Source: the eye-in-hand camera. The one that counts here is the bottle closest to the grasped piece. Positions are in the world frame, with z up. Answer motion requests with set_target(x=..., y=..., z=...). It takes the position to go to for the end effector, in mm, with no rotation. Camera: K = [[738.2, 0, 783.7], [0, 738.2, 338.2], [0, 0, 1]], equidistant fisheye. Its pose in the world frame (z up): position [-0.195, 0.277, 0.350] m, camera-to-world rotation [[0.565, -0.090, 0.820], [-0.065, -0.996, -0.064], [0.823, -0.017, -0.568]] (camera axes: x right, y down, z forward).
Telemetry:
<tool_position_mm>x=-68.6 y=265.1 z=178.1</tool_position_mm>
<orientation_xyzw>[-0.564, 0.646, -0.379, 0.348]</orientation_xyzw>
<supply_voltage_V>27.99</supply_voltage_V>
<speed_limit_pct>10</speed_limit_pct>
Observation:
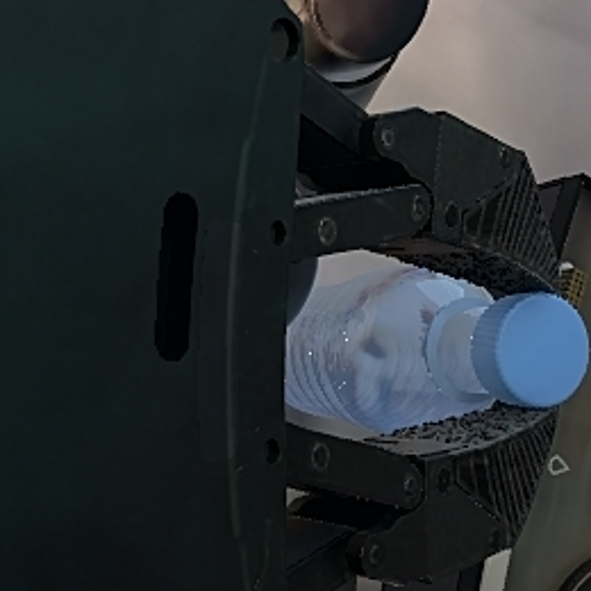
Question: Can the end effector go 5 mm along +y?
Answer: set_target(x=-68.6, y=270.1, z=178.1)
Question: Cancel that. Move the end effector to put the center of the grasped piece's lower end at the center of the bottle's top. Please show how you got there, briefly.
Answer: Now at x=-68.6 y=265.1 z=178.1
Move by x=0.3 y=0.0 z=-15.2
x: -68.6 + 0.3 = -68.3
y: 265.1 + 0.0 = 265.1
z: 178.1 - 15.2 = 162.9
So: set_target(x=-68.3, y=265.1, z=162.9)
